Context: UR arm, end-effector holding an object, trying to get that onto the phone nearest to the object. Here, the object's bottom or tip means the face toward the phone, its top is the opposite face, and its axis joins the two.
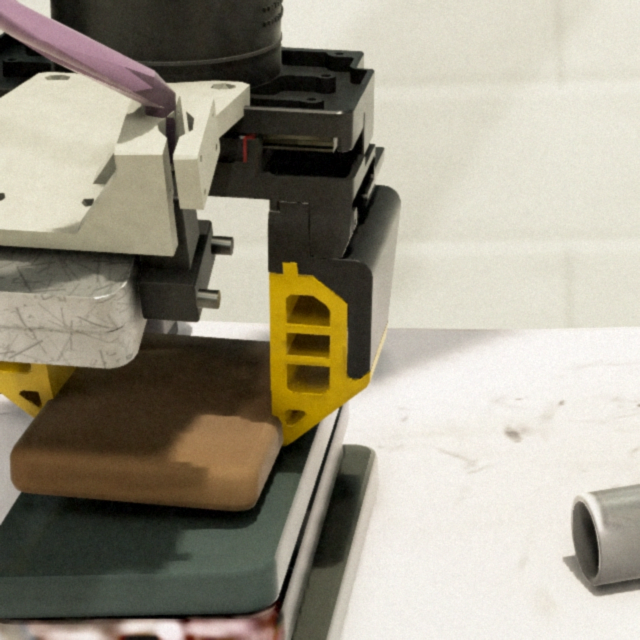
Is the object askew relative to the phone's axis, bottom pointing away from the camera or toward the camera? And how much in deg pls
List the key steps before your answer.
Bottom at (170, 434)
10 mm back along its center line: (170, 399)
If it were straight, that would be at (166, 399)
The difference has a component of 0.2 px toward the camera
At about 1.34 px/mm, that's 0.2 / 1.34 = 0.1 mm
Its top leans asin(0.1 / 10) = 1° that way, so its bottom points away from the camera
=> away, 1 degree
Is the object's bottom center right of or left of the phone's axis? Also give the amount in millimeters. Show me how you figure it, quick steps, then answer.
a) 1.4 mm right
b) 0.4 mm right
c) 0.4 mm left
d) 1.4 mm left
Bottom at (170, 434), phone at (176, 448)
Gap along the axis ≈ 6.6 mm
Pushed straight on, it lands at (172, 457)
Its miss has a component of 5.2 px left
Scale that way ≈ 3.75 px/mm
Offset = 5.2 / 3.75 = 1.4 mm
=> d
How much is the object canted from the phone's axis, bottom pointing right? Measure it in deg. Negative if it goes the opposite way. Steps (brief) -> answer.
Bottom at (170, 434)
10 mm back along its center line: (170, 399)
If it were straight, that would be at (166, 399)
The difference has a component of 3.5 px right
At about 3.81 px/mm, that's 3.5 / 3.81 = 0.9 mm
Its top leans asin(0.9 / 10) = 5° that way, so its bottom points left
=> -5
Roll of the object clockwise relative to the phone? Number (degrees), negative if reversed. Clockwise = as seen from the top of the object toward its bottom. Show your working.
Across its bottom, its midline runs from (57, 426) to (284, 443)
Matched to the phone, that would run from (56, 427) to (285, 442)
So it's rolled about 1° clockwise
=> 1
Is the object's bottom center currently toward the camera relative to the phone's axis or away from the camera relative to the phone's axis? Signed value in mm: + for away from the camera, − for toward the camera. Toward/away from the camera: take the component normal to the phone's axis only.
-6.0
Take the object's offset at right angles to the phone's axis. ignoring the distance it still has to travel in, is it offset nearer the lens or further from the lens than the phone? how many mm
nearer the lens, 6.0 mm
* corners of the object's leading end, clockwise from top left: (100, 365), (312, 380), (252, 516), (6, 496)
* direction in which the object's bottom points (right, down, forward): [-0.02, 0.94, 0.33]
